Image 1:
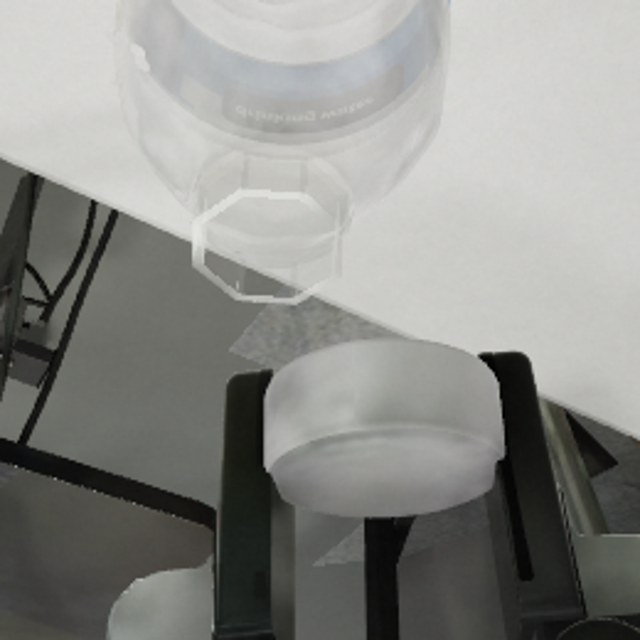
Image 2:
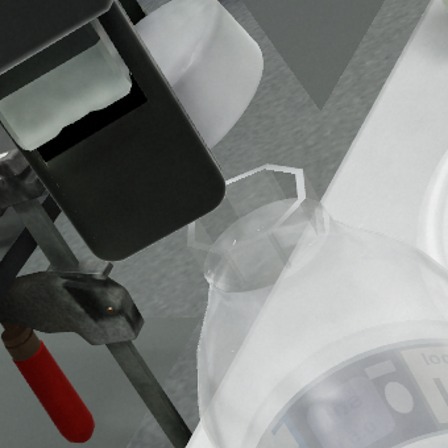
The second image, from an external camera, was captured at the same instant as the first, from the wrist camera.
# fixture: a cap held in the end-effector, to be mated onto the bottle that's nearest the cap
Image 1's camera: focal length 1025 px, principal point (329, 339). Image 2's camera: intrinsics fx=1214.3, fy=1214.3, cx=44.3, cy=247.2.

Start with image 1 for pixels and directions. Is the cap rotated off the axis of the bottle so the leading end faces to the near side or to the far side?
Near side
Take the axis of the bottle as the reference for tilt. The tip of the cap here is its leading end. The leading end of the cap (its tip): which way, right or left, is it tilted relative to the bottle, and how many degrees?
Left, 2°
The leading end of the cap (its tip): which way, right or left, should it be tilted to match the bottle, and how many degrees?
Right, 2°
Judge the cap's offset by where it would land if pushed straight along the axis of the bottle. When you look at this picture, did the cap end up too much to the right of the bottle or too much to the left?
right
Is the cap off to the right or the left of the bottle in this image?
The right
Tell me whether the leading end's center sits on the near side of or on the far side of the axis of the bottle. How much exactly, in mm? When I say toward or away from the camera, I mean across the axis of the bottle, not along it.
Near side, 3.0 mm
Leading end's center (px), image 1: (380, 391)
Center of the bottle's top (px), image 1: (270, 249)
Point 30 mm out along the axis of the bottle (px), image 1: (259, 409)
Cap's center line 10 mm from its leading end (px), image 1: (385, 464)
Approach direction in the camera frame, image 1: [0.01, -0.75, 0.67]
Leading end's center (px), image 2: (189, 114)
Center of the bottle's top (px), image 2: (244, 208)
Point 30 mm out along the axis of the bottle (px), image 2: (166, 74)
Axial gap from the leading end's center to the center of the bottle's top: 29.0 mm
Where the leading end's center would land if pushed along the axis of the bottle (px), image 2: (269, 250)
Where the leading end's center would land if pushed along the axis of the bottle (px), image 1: (376, 236)
